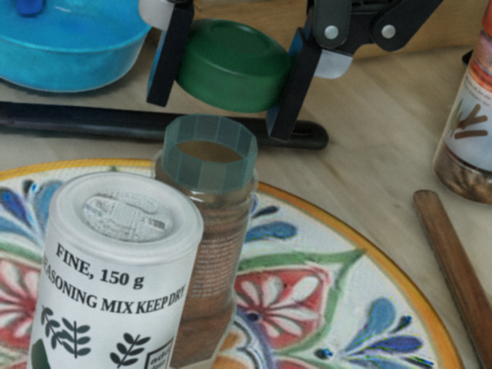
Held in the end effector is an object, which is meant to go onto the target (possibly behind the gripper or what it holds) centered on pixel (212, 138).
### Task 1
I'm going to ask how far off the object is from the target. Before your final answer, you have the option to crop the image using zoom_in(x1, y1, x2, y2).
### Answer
zoom_in(90, 10, 320, 240)
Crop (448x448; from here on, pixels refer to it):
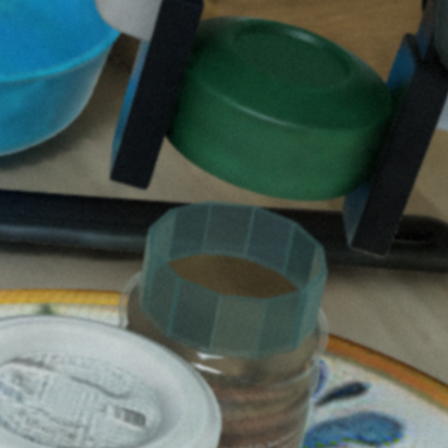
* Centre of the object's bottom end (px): [263, 142]
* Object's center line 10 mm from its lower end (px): [278, 95]
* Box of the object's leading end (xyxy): [158, 86, 366, 202]
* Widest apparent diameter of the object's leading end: 216 px
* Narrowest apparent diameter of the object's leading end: 98 px
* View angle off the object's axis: 63 degrees
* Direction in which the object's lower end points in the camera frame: [-0.29, 0.80, 0.52]
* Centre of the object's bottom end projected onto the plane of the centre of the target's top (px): [243, 238]
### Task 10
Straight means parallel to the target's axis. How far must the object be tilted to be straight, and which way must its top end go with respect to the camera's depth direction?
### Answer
3 degrees, top end toward the camera
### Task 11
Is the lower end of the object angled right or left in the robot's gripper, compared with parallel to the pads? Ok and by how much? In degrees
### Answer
Right, 2 degrees
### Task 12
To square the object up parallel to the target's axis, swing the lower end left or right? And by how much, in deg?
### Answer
Right, 6 degrees
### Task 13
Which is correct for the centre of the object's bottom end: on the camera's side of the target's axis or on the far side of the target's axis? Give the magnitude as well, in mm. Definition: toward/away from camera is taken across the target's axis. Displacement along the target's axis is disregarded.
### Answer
Far side, 4.2 mm
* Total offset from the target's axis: 4.3 mm
